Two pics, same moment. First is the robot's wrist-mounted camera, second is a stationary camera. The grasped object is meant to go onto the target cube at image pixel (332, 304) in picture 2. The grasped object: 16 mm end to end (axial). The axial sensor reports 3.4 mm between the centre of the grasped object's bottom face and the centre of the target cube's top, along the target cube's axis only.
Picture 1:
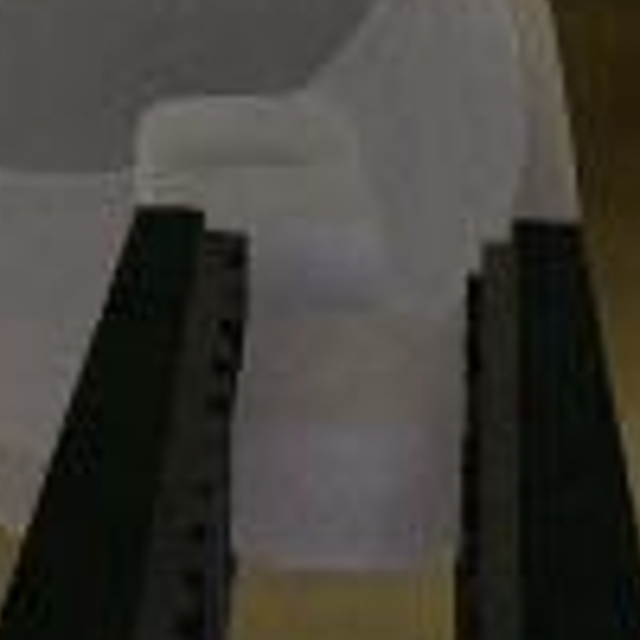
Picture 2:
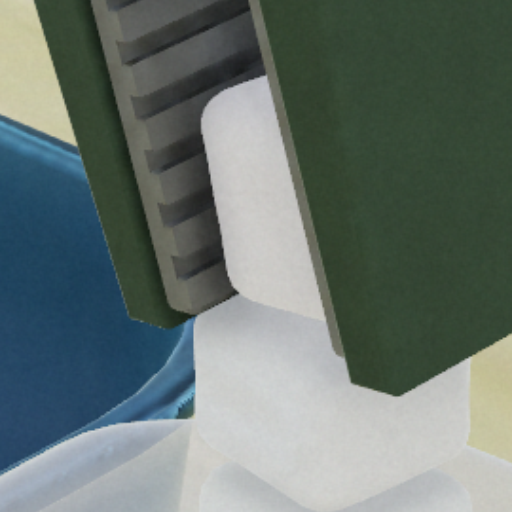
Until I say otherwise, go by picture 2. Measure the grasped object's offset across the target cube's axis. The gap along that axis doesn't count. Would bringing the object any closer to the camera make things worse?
Yes
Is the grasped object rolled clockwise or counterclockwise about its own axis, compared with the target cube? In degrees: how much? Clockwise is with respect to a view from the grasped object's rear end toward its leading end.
0°
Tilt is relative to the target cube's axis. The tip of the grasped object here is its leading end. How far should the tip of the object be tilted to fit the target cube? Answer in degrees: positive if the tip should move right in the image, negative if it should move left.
-10°
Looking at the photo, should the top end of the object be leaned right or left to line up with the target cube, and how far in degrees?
Right, 10°
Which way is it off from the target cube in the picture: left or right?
Right
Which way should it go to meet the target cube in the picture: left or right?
Left
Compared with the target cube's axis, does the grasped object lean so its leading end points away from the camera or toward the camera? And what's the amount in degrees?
8° toward
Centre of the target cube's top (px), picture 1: (277, 334)
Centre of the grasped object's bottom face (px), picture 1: (354, 378)
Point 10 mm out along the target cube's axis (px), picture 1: (300, 401)
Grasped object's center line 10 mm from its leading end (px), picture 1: (348, 453)
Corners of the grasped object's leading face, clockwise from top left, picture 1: (245, 298), (467, 306), (460, 455), (243, 448)
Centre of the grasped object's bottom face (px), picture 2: (354, 296)
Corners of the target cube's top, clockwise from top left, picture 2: (190, 297), (344, 240), (475, 311), (318, 373)
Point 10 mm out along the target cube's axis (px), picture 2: (333, 183)
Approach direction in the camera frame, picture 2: [0.02, 0.92, 0.39]
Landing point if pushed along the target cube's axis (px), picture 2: (354, 337)
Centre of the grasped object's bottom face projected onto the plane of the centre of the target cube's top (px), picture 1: (346, 356)
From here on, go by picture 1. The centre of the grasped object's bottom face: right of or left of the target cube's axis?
Right
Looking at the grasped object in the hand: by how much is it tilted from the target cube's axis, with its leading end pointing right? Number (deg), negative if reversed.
12
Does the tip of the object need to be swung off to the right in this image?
No.
